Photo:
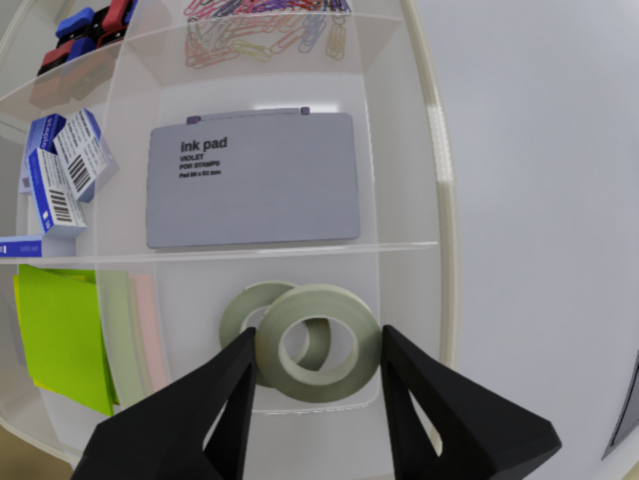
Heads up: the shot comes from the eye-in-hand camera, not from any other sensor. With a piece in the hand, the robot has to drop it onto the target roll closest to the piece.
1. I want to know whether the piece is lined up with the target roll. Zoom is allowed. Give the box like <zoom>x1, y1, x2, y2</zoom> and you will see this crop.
<zoom>110, 190, 400, 480</zoom>
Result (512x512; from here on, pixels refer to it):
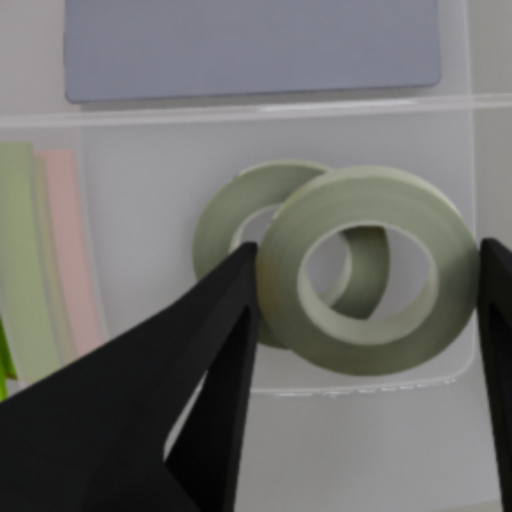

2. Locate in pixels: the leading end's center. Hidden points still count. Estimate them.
(367, 268)

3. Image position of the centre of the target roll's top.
(289, 263)

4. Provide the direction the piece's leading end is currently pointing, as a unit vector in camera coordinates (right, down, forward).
[-0.01, -0.07, 1.00]

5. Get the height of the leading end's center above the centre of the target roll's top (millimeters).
6.8 mm

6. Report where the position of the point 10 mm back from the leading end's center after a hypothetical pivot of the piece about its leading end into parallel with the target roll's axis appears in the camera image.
(371, 282)

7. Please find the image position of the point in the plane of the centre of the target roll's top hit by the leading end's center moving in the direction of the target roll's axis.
(365, 259)

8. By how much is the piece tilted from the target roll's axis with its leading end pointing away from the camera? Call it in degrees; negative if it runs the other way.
-5

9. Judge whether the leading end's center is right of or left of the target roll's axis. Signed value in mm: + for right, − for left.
+19.4

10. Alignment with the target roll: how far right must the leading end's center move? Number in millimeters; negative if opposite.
-19.4

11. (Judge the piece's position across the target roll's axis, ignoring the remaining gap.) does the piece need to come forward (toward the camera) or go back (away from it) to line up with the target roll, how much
back, 1.4 mm

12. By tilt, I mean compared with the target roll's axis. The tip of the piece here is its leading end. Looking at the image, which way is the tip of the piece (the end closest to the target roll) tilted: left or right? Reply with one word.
right

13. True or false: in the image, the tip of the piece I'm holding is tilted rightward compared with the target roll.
True
